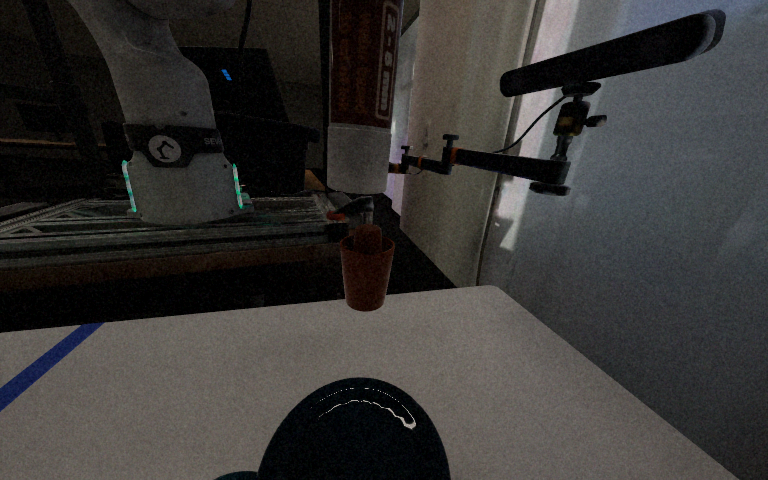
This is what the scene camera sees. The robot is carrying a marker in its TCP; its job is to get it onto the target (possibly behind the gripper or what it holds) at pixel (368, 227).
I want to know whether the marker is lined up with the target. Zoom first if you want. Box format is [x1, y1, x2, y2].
[240, 70, 440, 270]
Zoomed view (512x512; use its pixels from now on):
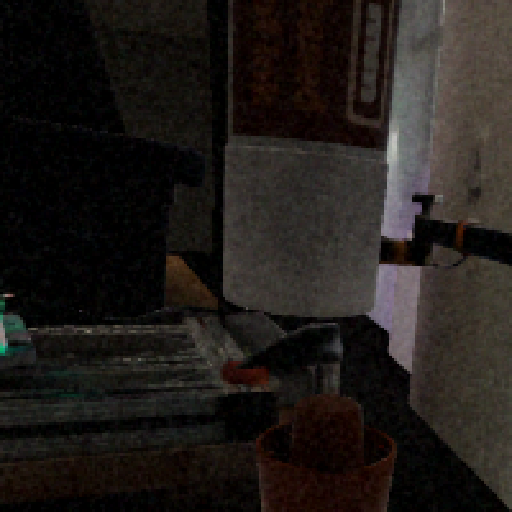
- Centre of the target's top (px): x=328, y=402
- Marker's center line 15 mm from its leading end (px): x=307, y=166
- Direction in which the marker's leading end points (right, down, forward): [-0.10, 0.92, 0.37]
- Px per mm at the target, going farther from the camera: 2.5
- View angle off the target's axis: 71 deg
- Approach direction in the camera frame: [-0.06, 0.93, 0.36]
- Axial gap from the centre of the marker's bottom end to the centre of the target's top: 13.1 mm
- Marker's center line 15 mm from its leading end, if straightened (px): x=303, y=165
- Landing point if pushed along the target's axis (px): x=297, y=405

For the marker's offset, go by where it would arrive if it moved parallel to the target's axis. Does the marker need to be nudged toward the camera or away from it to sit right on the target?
Away from it

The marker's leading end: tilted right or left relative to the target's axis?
Left

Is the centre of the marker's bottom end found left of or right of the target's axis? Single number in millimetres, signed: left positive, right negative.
+4.0

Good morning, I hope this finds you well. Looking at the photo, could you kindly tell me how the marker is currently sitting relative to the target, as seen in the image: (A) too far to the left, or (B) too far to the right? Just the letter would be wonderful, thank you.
A
